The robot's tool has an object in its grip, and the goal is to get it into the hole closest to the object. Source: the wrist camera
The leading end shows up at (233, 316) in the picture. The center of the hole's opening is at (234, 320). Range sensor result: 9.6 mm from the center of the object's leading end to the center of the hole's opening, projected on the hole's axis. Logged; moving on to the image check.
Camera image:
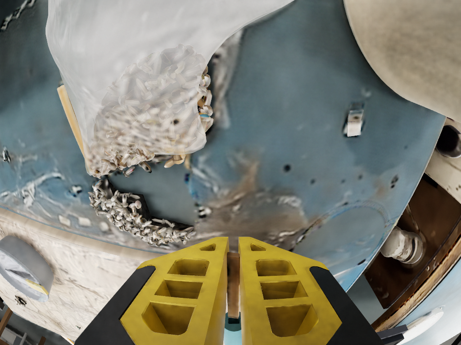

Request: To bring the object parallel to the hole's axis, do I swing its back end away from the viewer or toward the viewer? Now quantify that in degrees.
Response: toward, 5°
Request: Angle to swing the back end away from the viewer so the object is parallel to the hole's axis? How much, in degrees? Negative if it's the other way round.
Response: -5
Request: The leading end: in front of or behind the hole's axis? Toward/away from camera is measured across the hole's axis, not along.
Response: in front
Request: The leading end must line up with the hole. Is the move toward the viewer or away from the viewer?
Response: away
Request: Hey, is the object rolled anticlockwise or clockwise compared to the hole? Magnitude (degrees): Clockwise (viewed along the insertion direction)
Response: Unclear from this view: somewhere between 36° clockwise and 9° clockwise. I'd look again from closer, or from another side.
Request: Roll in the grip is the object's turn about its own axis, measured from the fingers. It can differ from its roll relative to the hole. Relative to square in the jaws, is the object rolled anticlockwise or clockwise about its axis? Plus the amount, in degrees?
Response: Unclear from this view: somewhere between 15° clockwise and 13° anticlockwise. A closer look or another angle would help.
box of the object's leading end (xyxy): [227, 313, 239, 319]
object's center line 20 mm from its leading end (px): (233, 294)
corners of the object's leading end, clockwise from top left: (228, 313), (239, 315), (238, 319), (227, 317)
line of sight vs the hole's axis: 26°
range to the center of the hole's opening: 13.5 cm
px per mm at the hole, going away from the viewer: 1.6
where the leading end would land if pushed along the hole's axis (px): (233, 324)
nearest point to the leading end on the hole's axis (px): (234, 313)
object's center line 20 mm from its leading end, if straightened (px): (233, 296)
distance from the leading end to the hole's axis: 2.1 mm
